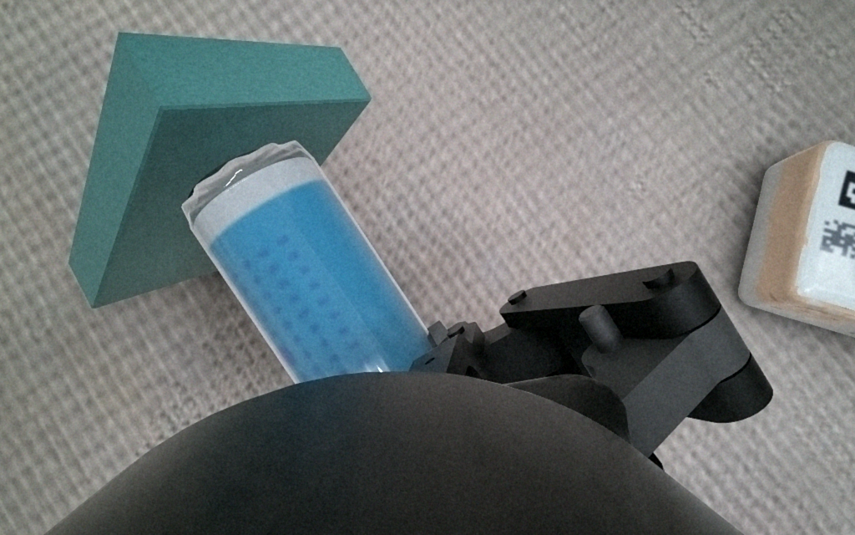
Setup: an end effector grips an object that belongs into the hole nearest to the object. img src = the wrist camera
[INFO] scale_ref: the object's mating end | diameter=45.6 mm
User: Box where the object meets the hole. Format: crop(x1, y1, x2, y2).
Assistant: crop(10, 0, 500, 490)
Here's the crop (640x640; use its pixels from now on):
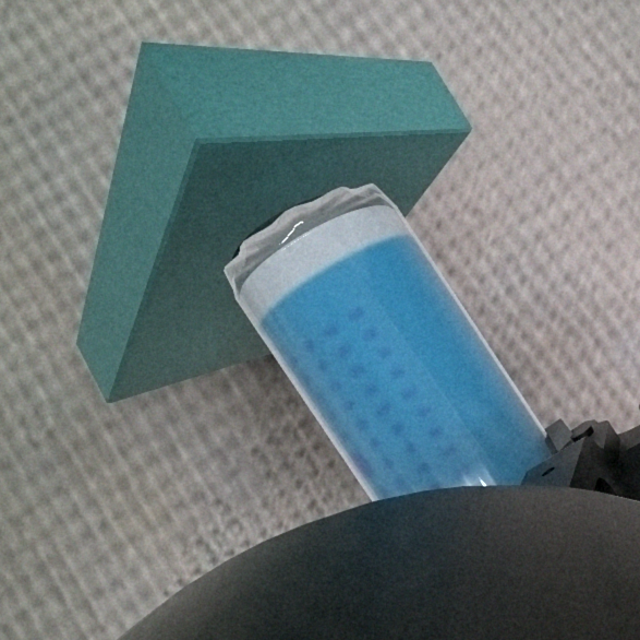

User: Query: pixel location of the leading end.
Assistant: (305, 231)

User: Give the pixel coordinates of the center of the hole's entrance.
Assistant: (312, 240)

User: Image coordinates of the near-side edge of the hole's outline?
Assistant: (292, 205)

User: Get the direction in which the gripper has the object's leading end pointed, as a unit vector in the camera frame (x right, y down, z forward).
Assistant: [-0.55, -0.84, -0.04]

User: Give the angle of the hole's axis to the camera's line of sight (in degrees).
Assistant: 66

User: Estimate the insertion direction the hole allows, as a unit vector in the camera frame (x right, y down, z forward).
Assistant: [-0.52, -0.85, 0.11]

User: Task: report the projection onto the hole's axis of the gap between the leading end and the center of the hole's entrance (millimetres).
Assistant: 8.6

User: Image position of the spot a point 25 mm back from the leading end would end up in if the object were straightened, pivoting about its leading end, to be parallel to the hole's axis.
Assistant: (353, 315)

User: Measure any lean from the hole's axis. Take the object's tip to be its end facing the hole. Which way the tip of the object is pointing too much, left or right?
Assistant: It points too much to the left.

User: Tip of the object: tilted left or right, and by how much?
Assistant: Left by 4°

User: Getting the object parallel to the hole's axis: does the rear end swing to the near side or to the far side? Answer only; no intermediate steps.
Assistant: near side

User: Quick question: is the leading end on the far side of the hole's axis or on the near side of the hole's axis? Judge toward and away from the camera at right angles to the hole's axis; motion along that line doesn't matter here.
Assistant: near side

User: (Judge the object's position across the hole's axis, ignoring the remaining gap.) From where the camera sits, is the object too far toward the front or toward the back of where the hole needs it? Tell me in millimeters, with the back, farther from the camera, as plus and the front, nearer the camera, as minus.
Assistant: -25.5 mm

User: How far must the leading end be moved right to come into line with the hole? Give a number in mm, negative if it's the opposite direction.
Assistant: 0.4
